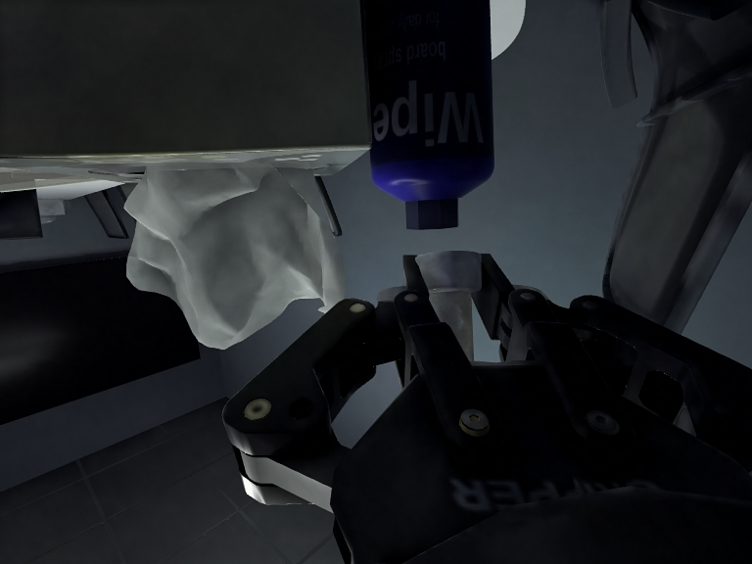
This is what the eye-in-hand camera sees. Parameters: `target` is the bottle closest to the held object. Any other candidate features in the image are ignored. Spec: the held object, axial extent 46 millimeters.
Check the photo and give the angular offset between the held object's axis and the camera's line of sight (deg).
80
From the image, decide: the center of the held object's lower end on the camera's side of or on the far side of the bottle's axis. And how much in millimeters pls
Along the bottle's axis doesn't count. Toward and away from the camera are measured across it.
Unclear from this view: probably between 18.0 mm to the camera's side and 5.0 mm to the far side. I'd look again from closer, or from another side.
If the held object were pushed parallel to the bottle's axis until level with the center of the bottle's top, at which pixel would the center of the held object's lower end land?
(446, 226)
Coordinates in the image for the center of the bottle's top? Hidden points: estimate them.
(432, 227)
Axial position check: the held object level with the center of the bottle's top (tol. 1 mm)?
no
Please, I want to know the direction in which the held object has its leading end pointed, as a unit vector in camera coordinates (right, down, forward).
[-0.02, -0.99, 0.12]
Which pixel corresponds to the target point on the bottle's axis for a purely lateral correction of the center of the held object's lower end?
(433, 257)
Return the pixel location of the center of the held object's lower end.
(447, 256)
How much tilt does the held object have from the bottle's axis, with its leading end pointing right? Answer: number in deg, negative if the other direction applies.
-1
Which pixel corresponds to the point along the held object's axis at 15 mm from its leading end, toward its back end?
(448, 290)
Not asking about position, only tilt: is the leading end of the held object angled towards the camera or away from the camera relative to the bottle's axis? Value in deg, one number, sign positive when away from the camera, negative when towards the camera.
19
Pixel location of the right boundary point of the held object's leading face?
(481, 255)
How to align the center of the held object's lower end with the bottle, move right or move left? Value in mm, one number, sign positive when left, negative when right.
5.9
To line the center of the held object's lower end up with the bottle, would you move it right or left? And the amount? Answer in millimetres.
5.9 mm left
